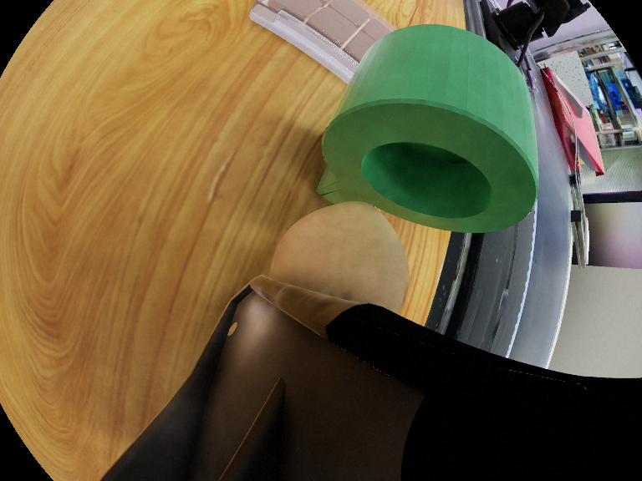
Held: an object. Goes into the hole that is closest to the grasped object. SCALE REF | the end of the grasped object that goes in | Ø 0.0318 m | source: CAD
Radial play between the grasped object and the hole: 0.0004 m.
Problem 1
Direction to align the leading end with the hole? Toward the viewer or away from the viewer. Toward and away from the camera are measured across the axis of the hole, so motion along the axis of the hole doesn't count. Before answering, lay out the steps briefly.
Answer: Leading end at (366, 204), hole at (425, 187)
Gap along the axis ≈ 7.8 mm
Pushed straight in, it lands at (376, 178)
Its miss has a component of 6.7 px away from the viewer
Scale that way ≈ 1.89 px/mm
Offset = 6.7 / 1.89 = 3.5 mm
Final answer: Toward
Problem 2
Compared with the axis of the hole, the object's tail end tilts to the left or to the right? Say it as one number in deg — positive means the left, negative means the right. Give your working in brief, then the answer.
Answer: Leading end at (366, 204)
20 mm back along its center line: (337, 282)
If it were straight, that would be at (337, 282)
The difference has a component of 0.5 px to the left
At about 4.31 px/mm, that's 0.5 / 4.31 = 0.1 mm
Its tail end leans asin(0.1 / 20) = 0° that way
Final answer: 0
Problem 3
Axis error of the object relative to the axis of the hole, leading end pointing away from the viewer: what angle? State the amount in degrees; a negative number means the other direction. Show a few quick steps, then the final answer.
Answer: Leading end at (366, 204)
20 mm back along its center line: (337, 282)
If it were straight, that would be at (337, 282)
The difference has a component of 0.2 px away from the viewer
At about 0.49 px/mm, that's 0.2 / 0.49 = 0.4 mm
Its tail end leans asin(0.4 / 20) = 1° that way, so its leading end points toward the viewer
Final answer: -1
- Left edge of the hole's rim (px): (361, 166)
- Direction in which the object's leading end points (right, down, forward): [0.37, -0.92, 0.14]
